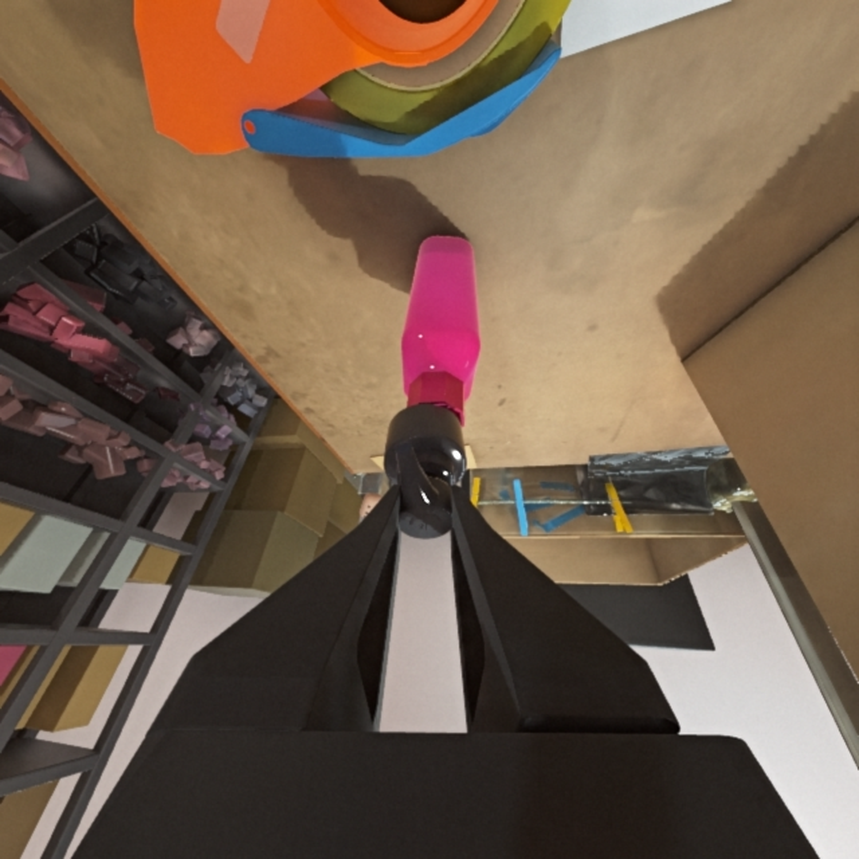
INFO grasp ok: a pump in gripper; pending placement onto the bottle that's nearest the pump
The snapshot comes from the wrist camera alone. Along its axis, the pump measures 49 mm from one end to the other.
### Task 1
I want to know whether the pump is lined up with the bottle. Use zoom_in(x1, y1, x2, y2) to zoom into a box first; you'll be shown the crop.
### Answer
zoom_in(350, 360, 550, 560)
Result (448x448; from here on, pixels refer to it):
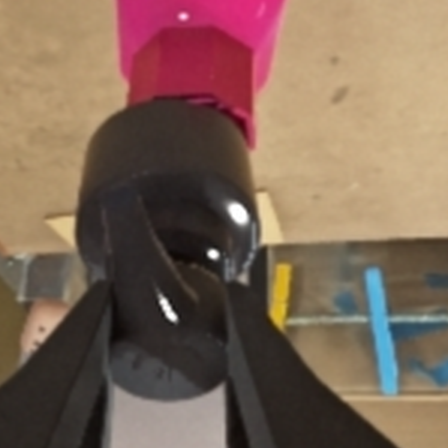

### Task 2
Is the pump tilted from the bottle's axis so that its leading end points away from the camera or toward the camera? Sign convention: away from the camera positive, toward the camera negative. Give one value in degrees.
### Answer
+19

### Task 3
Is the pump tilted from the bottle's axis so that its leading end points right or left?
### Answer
left

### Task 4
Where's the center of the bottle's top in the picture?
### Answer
(191, 135)

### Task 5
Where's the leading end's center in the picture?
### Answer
(167, 169)

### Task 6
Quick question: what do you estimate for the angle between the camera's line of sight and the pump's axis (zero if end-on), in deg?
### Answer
38°

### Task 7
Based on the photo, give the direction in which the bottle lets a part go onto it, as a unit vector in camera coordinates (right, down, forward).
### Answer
[0.06, -0.82, 0.56]

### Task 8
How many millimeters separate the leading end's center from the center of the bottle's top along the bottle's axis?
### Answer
9 mm

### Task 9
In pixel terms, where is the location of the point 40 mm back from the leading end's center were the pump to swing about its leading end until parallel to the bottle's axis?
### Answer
(151, 356)

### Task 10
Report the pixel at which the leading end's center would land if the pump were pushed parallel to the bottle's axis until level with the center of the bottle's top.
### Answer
(170, 134)
